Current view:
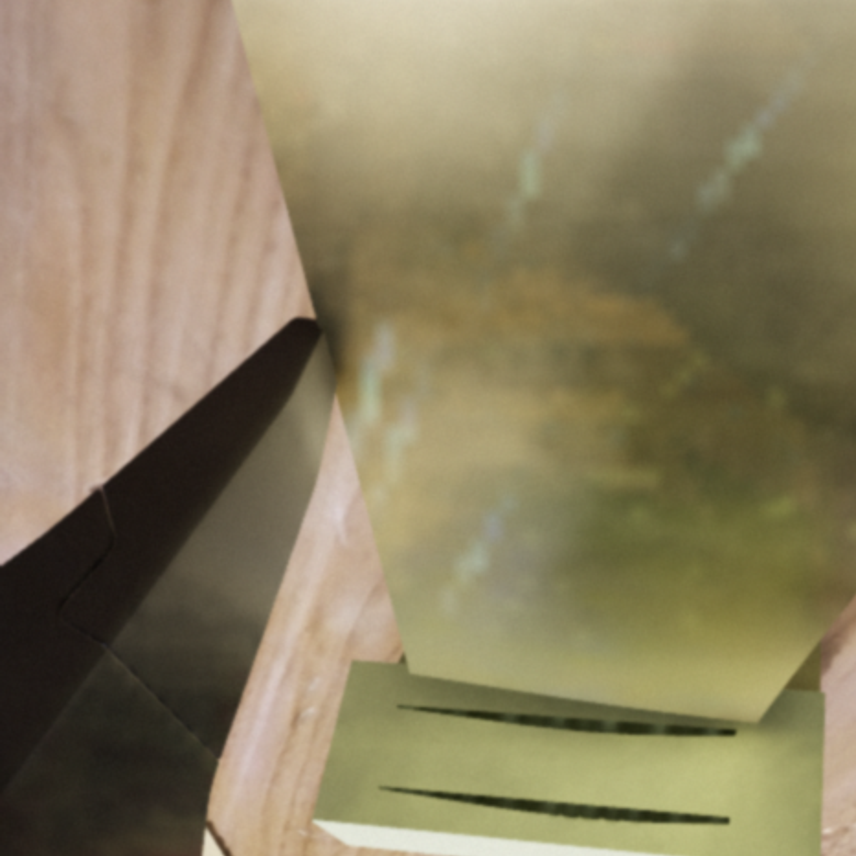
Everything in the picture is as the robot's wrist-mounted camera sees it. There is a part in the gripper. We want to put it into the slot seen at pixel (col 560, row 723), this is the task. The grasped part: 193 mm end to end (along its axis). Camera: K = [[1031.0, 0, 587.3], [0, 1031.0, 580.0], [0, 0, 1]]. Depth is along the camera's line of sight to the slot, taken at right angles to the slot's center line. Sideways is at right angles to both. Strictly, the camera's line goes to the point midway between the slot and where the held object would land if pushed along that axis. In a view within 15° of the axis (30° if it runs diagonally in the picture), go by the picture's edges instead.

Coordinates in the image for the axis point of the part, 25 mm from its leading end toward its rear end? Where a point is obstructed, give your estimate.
(592, 662)
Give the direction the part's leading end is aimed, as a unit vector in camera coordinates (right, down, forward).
[-0.07, 0.41, 0.91]
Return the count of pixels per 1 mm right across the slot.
4.2
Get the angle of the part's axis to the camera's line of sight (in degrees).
18
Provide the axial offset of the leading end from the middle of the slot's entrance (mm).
10.4
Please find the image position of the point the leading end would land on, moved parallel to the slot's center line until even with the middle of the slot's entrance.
(590, 714)
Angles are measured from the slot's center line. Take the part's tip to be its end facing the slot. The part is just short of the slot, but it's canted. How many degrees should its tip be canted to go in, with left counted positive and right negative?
-10°
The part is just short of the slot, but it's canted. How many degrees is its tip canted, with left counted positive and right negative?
+10°
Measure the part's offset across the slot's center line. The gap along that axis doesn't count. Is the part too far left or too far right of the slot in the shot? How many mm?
Right, 7.3 mm
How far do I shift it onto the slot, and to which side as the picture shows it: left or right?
7.3 mm to the left
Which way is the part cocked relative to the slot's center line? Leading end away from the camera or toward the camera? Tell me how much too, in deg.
8° away
